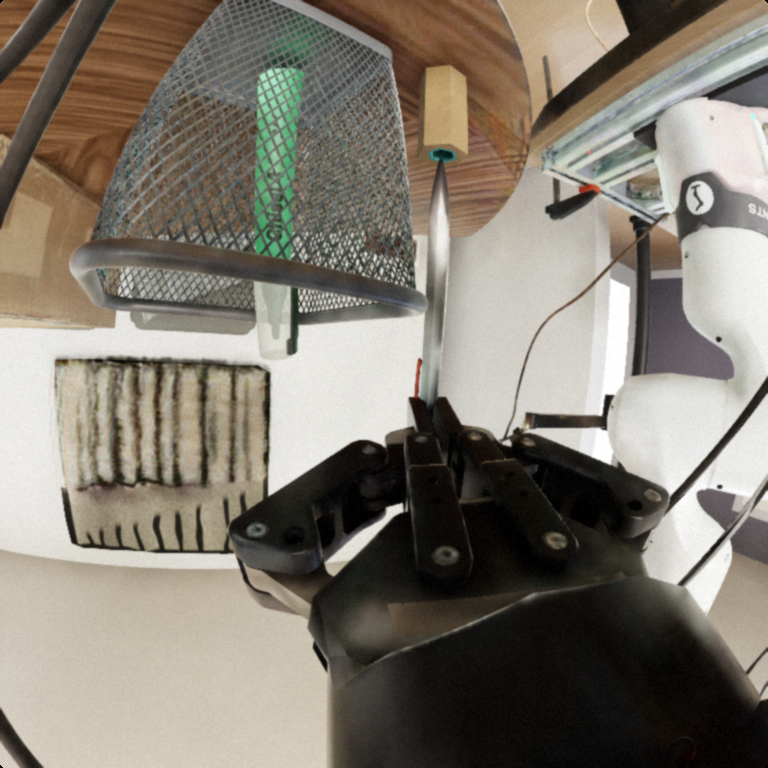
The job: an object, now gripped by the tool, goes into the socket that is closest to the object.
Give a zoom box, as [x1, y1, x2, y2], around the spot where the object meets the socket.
[390, 130, 490, 230]
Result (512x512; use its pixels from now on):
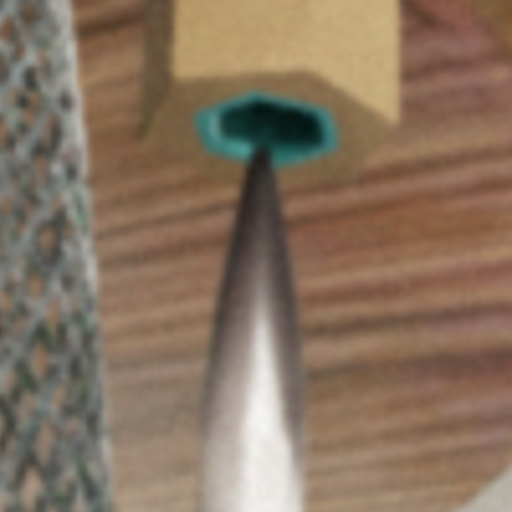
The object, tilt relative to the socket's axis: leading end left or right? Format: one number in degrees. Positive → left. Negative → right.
-0.1
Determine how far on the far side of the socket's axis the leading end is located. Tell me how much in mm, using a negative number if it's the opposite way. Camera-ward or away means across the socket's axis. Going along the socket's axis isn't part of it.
+0.1
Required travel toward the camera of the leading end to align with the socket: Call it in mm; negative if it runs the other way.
+0.1
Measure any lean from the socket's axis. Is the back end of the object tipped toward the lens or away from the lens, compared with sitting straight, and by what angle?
Away from the lens, 19.1°
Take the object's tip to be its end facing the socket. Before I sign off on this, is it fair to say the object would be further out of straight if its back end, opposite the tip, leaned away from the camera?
Yes
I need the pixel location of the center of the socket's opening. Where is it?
(267, 131)
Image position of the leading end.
(261, 149)
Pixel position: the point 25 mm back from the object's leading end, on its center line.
(252, 461)
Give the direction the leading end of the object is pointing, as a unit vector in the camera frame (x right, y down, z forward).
[0.02, -0.92, -0.40]
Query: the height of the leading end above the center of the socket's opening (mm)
1.7 mm
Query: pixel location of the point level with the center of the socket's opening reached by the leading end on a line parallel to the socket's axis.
(261, 131)
